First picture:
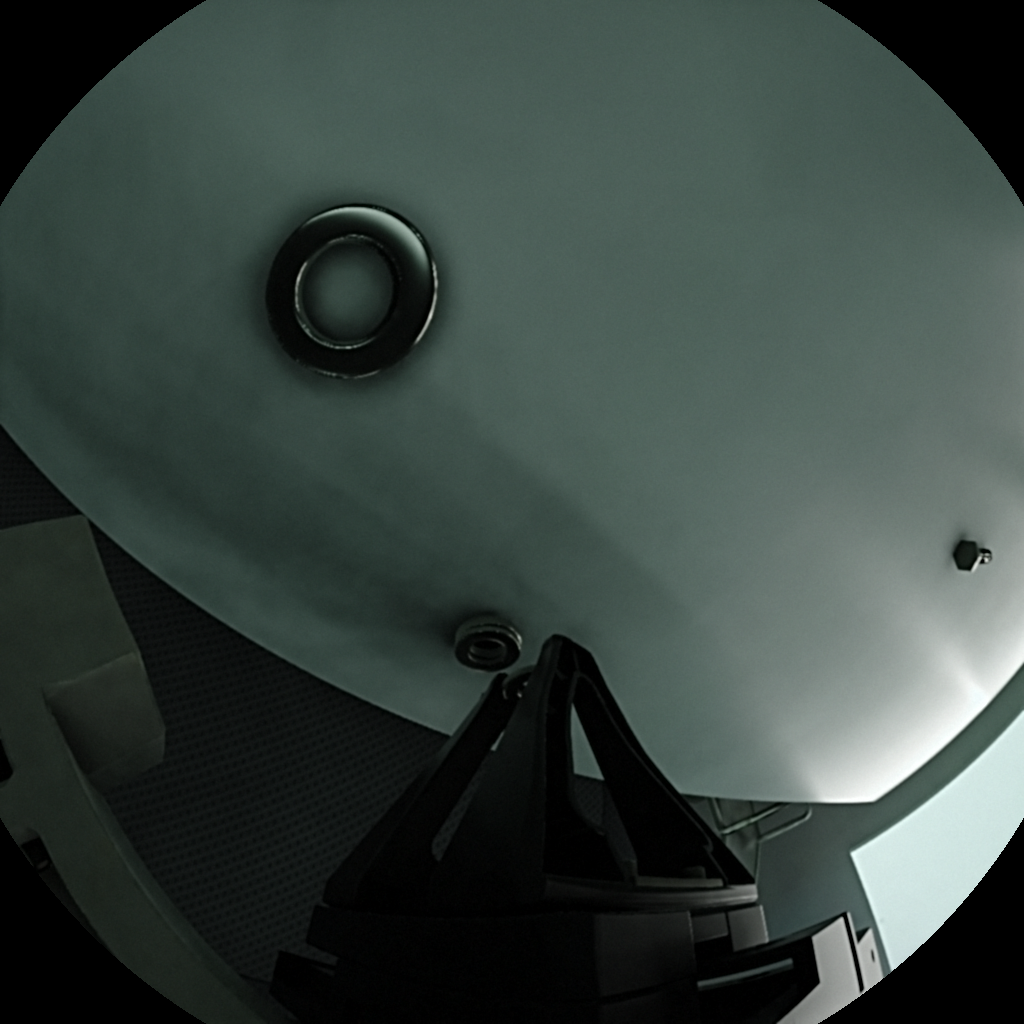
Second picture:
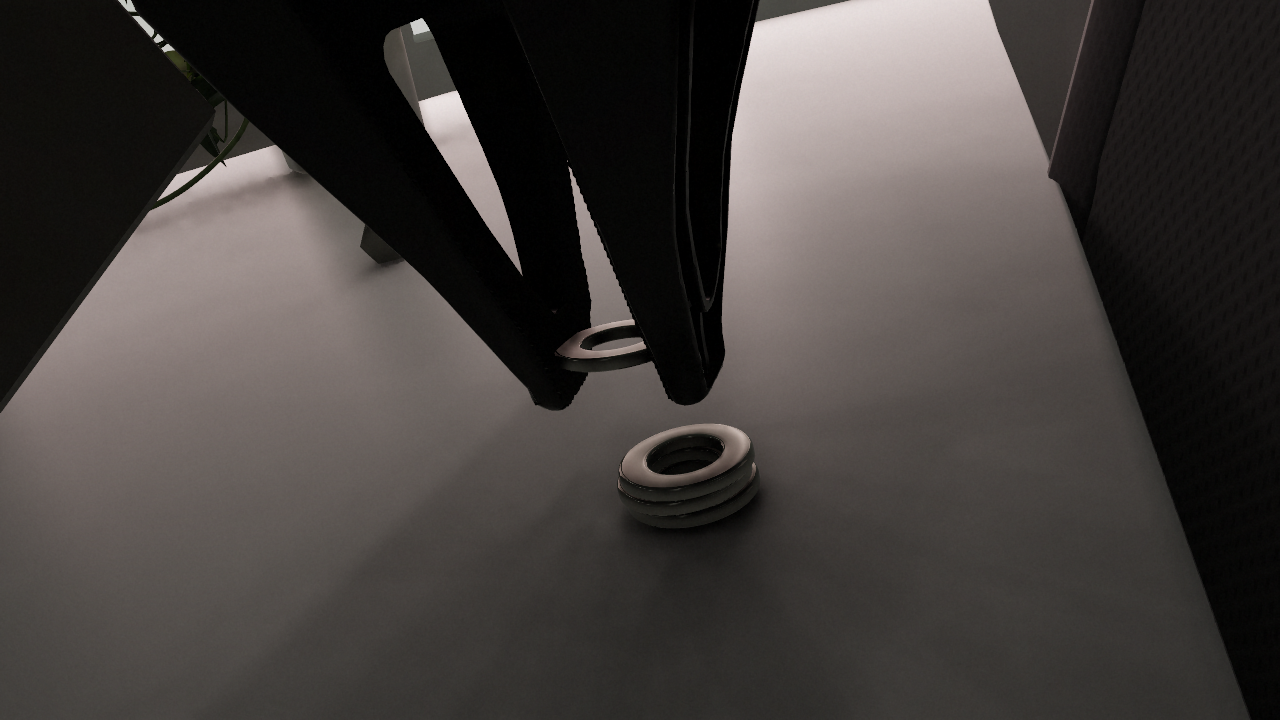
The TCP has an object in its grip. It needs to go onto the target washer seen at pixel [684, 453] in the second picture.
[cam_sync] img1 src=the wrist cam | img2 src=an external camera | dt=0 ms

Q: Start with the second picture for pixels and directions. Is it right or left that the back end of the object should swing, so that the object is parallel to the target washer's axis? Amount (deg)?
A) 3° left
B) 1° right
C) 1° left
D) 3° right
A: A
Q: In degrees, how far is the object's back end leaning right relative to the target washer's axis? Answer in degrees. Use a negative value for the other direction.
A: +3
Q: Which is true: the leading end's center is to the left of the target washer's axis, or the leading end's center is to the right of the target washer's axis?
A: Left
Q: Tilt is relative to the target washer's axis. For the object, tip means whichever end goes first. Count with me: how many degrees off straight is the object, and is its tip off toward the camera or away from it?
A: 3 degrees, toward the camera.
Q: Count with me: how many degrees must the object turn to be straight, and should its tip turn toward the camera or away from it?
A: 3 degrees, away from the camera.
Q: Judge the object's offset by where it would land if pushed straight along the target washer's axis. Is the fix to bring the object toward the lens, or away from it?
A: Toward the lens, 12.1 mm.
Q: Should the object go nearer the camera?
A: Yes
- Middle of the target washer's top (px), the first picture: (487, 653)
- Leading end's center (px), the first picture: (537, 683)
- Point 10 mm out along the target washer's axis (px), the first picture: (488, 680)
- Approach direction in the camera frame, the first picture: [-0.06, -0.50, 0.86]
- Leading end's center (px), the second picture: (619, 349)
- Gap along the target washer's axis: 13.2 mm
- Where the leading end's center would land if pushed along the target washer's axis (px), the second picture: (639, 428)
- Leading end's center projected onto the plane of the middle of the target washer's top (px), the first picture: (533, 647)
